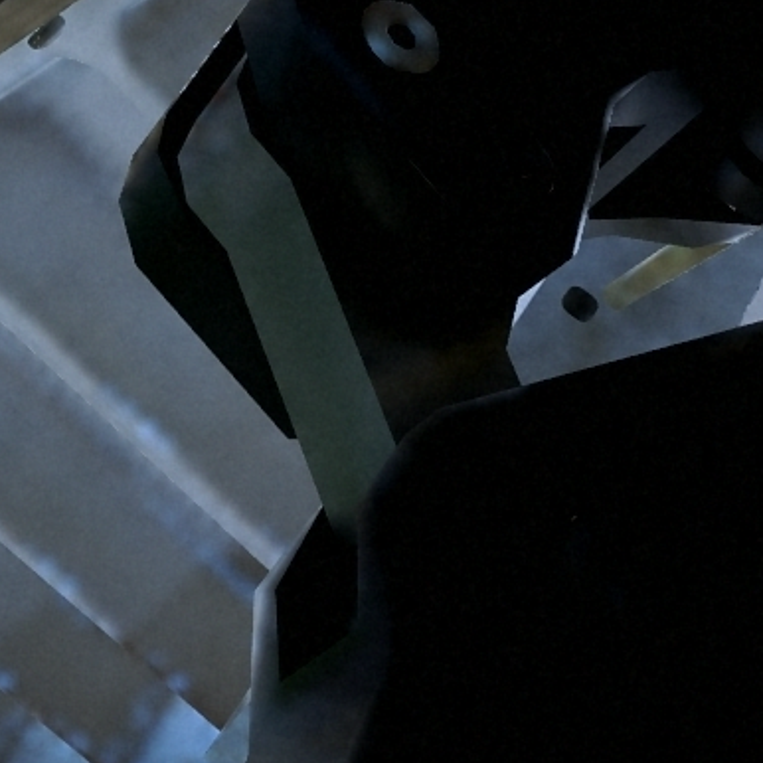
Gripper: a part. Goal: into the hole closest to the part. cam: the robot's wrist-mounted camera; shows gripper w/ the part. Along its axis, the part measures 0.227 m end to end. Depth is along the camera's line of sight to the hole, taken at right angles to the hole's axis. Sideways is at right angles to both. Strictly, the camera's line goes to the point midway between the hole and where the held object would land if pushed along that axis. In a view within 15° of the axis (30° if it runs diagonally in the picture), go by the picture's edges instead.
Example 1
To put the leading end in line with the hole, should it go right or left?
Left

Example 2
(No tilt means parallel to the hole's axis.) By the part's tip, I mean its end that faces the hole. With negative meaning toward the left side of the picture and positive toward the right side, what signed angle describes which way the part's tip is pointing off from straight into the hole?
-10°

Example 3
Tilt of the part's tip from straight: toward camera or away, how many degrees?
Away, 6°

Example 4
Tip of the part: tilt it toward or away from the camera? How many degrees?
Toward, 6°
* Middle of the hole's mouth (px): (580,304)
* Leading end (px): (615,296)
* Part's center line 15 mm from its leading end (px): (663,266)
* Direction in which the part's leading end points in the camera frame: [-0.46, 0.33, 0.83]

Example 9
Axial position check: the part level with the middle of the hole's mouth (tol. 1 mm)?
No
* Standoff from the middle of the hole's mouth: 0.0045 m
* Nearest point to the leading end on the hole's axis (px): (591,290)
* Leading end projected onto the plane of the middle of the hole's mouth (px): (603,309)
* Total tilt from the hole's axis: 11°
